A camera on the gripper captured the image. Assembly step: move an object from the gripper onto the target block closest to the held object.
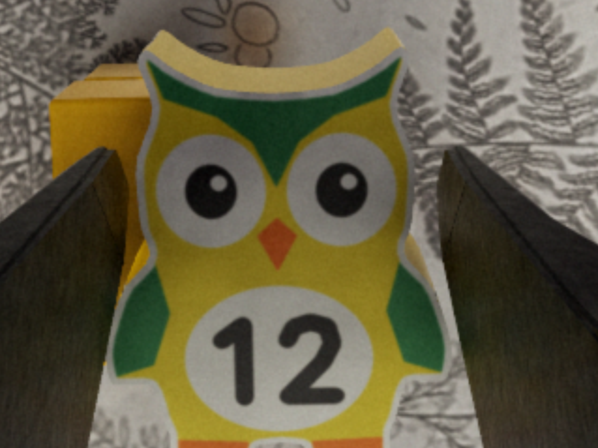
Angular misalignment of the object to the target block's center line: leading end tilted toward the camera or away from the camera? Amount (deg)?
Toward, 5°
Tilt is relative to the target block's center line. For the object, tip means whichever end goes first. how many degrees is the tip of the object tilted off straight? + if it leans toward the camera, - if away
+5°
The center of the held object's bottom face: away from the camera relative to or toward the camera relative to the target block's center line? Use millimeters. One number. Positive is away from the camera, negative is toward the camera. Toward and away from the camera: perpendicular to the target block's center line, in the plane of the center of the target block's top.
-6
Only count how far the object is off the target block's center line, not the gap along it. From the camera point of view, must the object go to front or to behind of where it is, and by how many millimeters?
To behind, 6 mm
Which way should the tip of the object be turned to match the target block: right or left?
Left
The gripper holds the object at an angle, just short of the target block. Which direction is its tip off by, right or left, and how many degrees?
Right, 3 degrees
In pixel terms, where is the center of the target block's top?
[128, 234]
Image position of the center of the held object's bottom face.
[278, 224]
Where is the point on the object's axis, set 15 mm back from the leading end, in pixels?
[277, 258]
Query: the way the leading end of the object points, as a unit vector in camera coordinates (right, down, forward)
[-0.01, -0.21, 0.98]
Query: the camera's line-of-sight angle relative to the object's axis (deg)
21°
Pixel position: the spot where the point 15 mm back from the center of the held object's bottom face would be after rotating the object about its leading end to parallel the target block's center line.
[283, 251]
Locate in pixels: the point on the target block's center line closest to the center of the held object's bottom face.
[124, 246]
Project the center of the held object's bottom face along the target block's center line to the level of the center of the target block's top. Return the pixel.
[276, 213]
